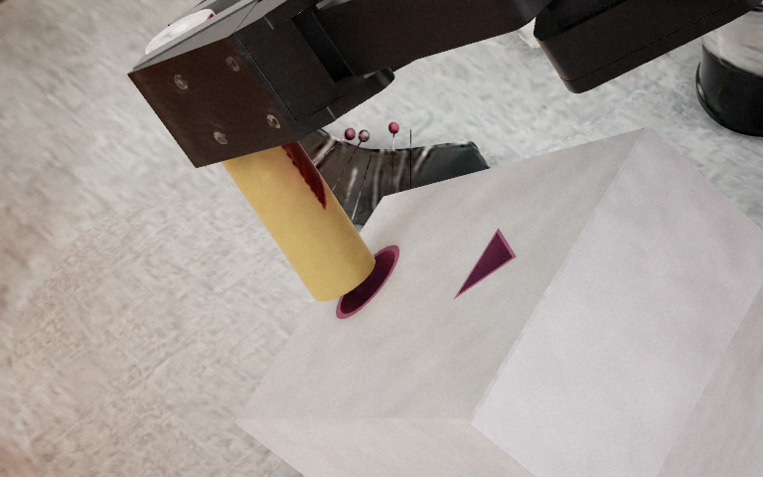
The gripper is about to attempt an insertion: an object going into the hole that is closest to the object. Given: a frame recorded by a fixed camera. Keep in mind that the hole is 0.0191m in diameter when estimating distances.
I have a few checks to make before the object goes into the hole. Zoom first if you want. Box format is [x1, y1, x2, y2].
[110, 137, 450, 477]
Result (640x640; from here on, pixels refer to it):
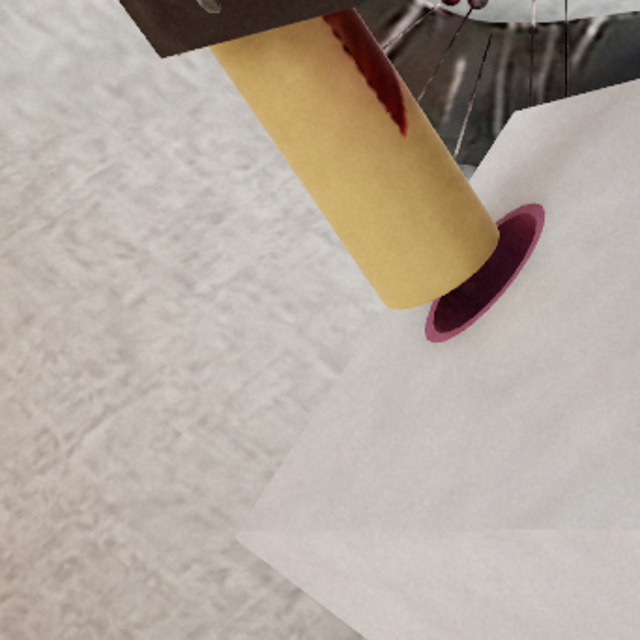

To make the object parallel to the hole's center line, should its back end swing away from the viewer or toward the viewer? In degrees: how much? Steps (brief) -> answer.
If it were straight, the object would be seen about 73° from end-on
It's seen about 68° from end-on
Its back end leans 73 - 68 = 5° toward the viewer, so its leading end points away from the viewer
Answer: 5° away

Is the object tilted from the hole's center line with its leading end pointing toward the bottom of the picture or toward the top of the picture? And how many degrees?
16° down

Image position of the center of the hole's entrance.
[484, 272]

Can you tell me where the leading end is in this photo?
[441, 267]

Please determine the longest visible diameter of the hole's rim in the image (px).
151

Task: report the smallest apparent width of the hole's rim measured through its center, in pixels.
47

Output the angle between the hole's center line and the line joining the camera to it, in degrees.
72

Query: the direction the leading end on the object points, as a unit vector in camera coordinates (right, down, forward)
[0.51, 0.78, 0.37]

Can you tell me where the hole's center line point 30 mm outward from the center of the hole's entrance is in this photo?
[305, 125]

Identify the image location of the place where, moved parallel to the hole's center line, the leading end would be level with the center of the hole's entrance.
[472, 291]

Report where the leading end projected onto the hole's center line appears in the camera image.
[454, 247]

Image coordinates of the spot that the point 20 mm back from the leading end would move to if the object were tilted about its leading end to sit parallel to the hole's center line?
[321, 168]

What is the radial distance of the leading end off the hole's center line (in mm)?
3.1
